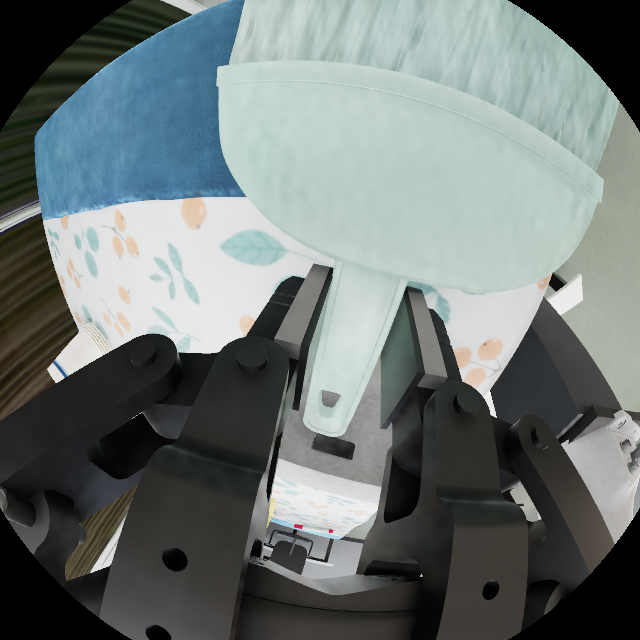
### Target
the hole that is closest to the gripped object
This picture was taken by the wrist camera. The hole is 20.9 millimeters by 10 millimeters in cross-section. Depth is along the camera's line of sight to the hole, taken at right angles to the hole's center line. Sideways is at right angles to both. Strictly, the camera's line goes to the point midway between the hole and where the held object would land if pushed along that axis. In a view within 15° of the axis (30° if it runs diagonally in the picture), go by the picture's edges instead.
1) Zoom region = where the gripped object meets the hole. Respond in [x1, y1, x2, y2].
[230, 290, 430, 490]
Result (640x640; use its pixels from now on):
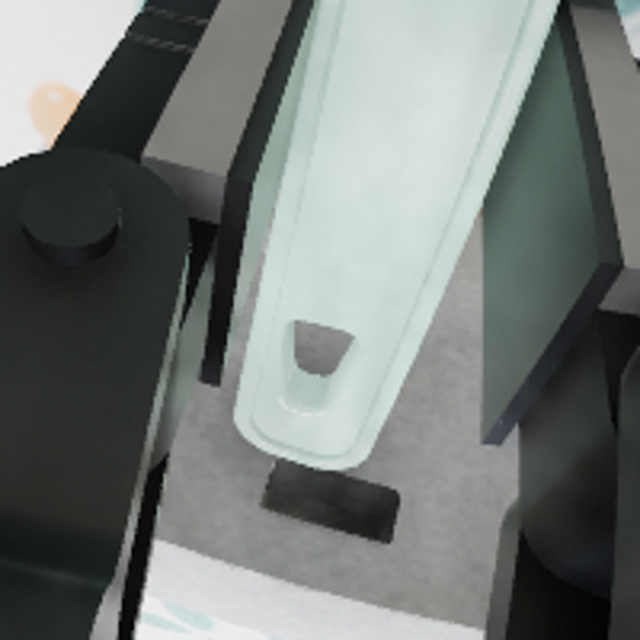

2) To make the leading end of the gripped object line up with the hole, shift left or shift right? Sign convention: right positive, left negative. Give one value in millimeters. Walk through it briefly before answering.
Leading end at (297, 440), hole at (332, 499)
Gap along the axis ≈ 15.1 mm
Pushed straight in, it lands at (280, 486)
Its miss has a component of 53.1 px left
Scale that way ≈ 6.46 px/mm
Offset = 53.1 / 6.46 = 8.2 mm
Final answer: 8.2

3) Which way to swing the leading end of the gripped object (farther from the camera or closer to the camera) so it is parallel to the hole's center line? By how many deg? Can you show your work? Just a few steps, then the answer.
Leading end at (297, 440)
50 mm back along its center line: (400, 164)
If it were straight, that would be at (389, 182)
The difference has a component of 22.0 px farther from the camera
At about 6.48 px/mm, that's 22.0 / 6.48 = 3.4 mm
Its tail end leans asin(3.4 / 50) = 4° that way, so its leading end points closer to the camera
Final answer: Farther, 4 degrees

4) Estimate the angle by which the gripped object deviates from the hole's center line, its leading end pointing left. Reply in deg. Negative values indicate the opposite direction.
0

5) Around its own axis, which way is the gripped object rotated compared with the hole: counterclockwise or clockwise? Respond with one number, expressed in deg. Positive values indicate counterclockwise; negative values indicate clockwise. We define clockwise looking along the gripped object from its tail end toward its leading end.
0

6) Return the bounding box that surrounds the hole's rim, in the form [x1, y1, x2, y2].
[258, 454, 402, 544]

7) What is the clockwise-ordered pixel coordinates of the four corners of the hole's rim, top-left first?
(276, 454), (402, 490), (391, 544), (258, 507)

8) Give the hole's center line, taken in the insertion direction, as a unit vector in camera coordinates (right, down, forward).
[-0.17, 0.79, 0.59]

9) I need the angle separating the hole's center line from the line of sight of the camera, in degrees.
28 degrees
